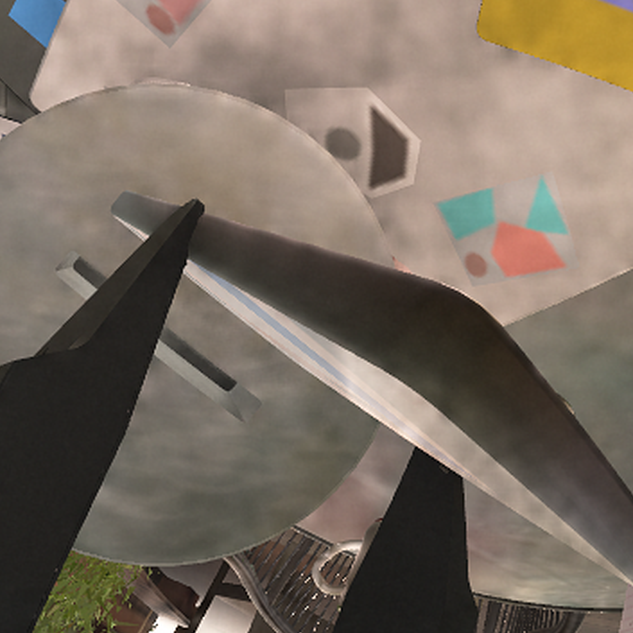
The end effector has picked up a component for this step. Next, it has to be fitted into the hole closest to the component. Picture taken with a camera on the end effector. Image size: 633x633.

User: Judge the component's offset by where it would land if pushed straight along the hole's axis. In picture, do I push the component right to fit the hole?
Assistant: No

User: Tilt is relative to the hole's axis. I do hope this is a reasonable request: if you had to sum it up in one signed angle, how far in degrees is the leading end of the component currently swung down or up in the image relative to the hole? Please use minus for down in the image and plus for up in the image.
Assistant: +8°

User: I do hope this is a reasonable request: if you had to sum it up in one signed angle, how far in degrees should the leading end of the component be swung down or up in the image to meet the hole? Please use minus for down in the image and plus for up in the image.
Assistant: -8°

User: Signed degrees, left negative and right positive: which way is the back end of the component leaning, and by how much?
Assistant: +13°

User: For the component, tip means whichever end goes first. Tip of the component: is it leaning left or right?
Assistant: Left.

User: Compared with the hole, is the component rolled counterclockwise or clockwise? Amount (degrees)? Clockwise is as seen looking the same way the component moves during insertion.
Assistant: 0 degrees

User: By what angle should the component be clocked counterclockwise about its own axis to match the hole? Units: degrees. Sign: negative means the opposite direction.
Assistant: 0

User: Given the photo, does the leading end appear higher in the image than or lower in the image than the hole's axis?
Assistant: Higher

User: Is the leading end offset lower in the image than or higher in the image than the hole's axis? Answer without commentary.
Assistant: Higher

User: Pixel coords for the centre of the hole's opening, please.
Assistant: (159, 340)

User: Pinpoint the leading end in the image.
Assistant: (215, 282)

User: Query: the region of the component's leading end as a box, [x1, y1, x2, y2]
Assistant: [108, 189, 307, 360]

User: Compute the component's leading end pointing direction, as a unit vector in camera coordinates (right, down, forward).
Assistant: [-0.34, -0.11, 0.93]

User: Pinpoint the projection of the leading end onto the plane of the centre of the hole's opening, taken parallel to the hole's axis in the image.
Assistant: (210, 279)
